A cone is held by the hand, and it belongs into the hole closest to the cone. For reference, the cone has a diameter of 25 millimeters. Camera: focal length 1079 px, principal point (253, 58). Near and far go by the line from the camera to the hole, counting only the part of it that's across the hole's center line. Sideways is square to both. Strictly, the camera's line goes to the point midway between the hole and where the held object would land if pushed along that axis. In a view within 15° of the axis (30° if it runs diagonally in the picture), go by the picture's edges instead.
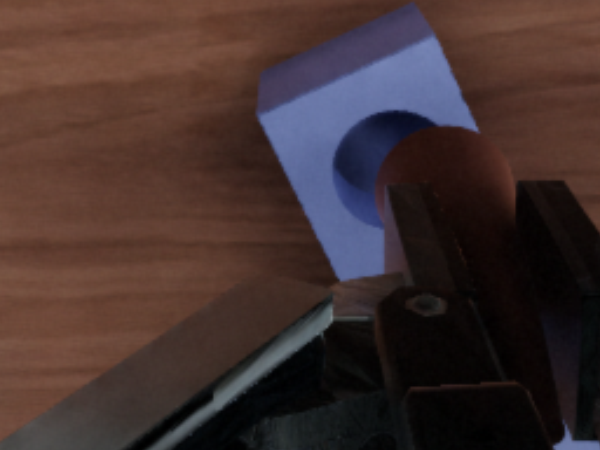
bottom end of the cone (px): (443, 191)
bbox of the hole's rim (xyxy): [332, 110, 457, 229]
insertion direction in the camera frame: [0.03, -0.23, 0.97]
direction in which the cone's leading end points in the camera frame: [0.01, -0.24, 0.97]
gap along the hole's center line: 32.0 mm
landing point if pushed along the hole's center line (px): (421, 138)

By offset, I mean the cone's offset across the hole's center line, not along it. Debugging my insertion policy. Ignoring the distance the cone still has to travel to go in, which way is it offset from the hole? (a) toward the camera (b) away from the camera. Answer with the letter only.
a

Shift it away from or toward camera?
Away

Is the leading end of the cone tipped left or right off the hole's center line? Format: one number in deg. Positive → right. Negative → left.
-1
